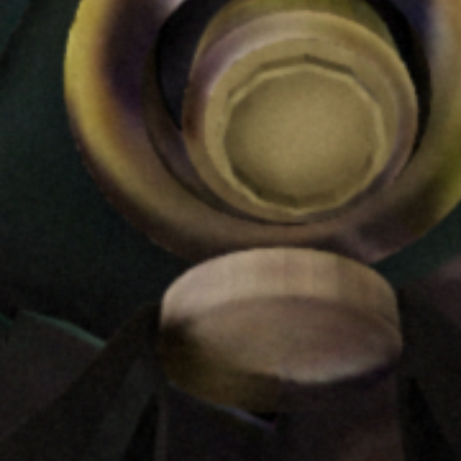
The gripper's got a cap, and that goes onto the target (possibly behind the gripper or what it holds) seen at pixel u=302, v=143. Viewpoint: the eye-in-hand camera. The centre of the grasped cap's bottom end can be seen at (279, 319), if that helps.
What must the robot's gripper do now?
Tilt the cap's back end 15 degrees towards the camera, pivoting on its leading end. Shift the cap 5.7 mm right and 14.5 mm towards the camera. Then slide it straight on.
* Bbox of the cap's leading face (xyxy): [161, 247, 396, 372]
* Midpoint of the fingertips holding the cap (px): (279, 324)
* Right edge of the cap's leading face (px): (397, 312)
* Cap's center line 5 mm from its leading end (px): (279, 344)
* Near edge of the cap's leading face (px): (273, 247)
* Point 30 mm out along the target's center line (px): (309, 232)
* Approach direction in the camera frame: [-0.02, -0.46, 0.89]
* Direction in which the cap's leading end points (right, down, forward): [-0.02, -0.68, 0.74]
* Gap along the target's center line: 34.8 mm
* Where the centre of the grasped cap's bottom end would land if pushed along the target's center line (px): (277, 205)
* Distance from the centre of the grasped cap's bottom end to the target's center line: 15.6 mm
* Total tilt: 15 degrees
